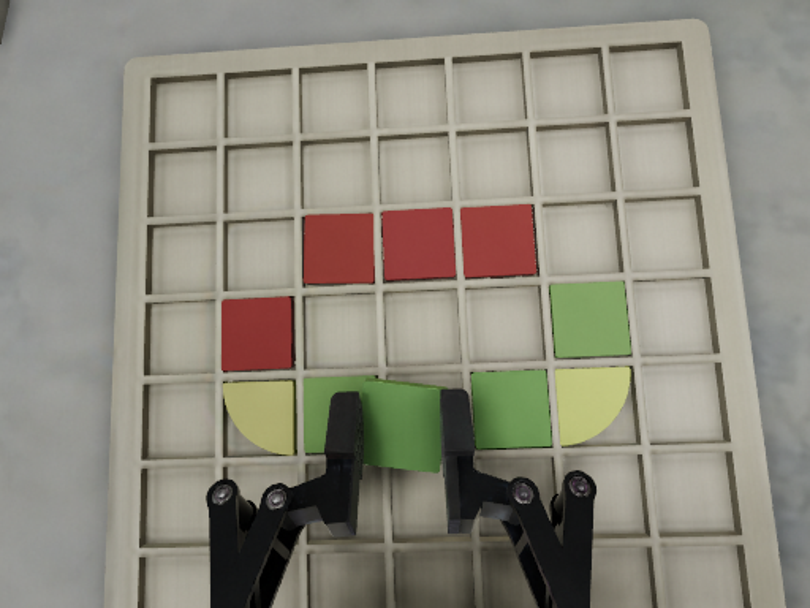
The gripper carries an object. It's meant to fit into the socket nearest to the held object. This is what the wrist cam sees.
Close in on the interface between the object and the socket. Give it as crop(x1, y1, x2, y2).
crop(290, 320, 520, 550)
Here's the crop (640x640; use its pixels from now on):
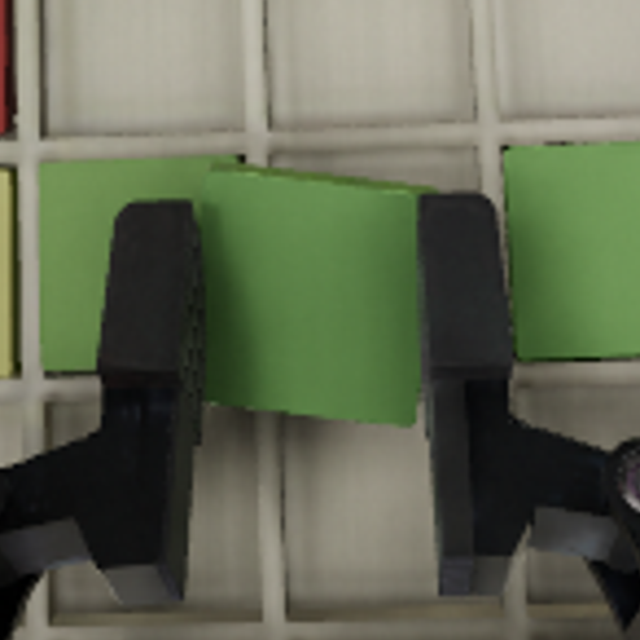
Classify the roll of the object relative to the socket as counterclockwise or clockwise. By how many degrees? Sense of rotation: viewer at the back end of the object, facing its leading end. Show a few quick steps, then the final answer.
Across its leading end, its midline runs from (196, 273) to (428, 301)
Matched to the socket, that would run from (196, 292) to (428, 283)
So it's rolled about 9° clockwise
So: clockwise, 9 deg
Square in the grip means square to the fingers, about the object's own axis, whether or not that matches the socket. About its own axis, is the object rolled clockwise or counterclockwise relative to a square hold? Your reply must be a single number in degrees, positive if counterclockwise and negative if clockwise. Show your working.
Across its leading end, its midline runs from (196, 273) to (428, 301)
Square in the fingers, that would run from (196, 290) to (428, 284)
So it's rolled about 9° clockwise
So: -9
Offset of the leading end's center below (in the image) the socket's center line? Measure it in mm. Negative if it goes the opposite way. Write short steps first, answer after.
Leading end at (312, 287), socket at (377, 257)
Gap along the axis ≈ 17.8 mm
Pushed straight in, it lands at (319, 264)
Its miss has a component of 7.1 px down in the image
Scale that way ≈ 8.23 px/mm
Offset = 7.1 / 8.23 = 0.9 mm
So: 0.9
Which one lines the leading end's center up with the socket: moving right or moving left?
right
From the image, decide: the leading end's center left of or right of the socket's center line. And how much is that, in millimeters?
left, 7.3 mm
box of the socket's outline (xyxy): [267, 144, 491, 372]
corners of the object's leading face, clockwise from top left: (208, 159), (442, 187), (414, 413), (184, 385)
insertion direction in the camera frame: [0.05, 0.11, 0.99]
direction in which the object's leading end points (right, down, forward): [0.03, -0.09, 1.00]
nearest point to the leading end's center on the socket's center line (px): (377, 280)
